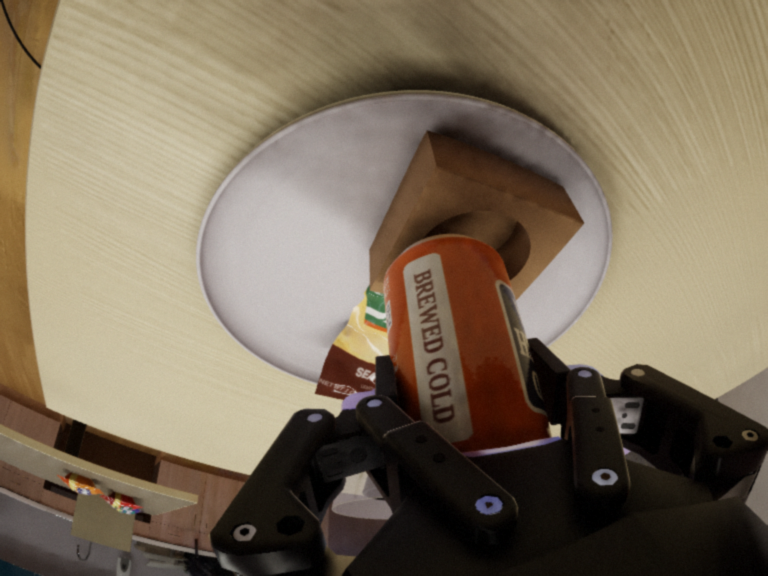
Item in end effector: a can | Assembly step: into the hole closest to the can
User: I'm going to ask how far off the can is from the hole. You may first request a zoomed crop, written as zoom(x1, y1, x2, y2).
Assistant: zoom(220, 90, 650, 520)
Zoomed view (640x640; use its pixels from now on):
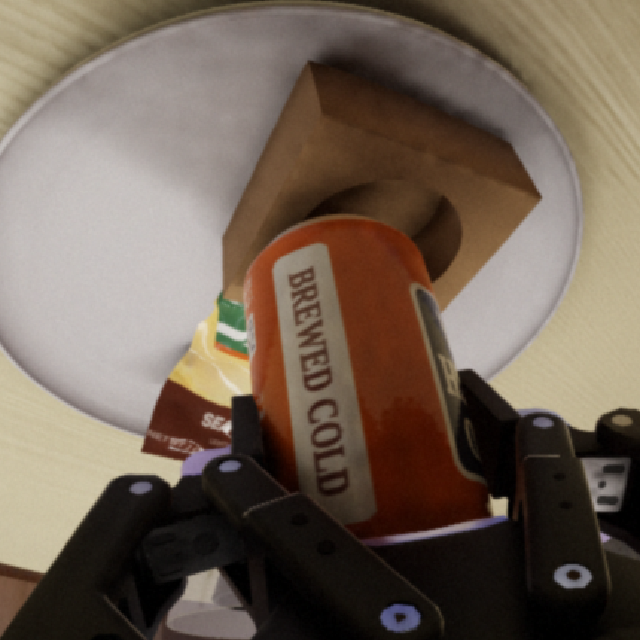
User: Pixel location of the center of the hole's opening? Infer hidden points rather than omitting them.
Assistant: [377, 249]
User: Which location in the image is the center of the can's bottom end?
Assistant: [330, 263]
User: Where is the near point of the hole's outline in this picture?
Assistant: [365, 182]
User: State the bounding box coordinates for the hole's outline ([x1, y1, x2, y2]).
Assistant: [290, 180, 461, 305]
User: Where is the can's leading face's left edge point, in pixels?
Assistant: [259, 279]
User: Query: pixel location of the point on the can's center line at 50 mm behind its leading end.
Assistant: [357, 402]
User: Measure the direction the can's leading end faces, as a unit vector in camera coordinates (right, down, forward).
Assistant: [-0.07, -0.80, 0.60]
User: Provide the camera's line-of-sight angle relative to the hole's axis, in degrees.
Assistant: 47°
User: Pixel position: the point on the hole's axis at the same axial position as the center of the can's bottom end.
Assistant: [380, 259]
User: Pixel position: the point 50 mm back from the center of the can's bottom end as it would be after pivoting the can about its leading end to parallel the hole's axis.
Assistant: [352, 397]
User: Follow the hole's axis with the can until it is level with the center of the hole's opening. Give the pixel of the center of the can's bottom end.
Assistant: [328, 252]
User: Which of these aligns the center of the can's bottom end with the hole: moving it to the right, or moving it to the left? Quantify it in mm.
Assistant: Right, 16.2 mm
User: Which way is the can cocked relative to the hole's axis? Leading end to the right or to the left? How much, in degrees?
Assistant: Left, 1°
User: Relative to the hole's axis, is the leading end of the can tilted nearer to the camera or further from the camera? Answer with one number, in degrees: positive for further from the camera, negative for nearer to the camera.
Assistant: -4
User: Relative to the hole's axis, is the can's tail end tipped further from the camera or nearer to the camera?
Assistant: Further
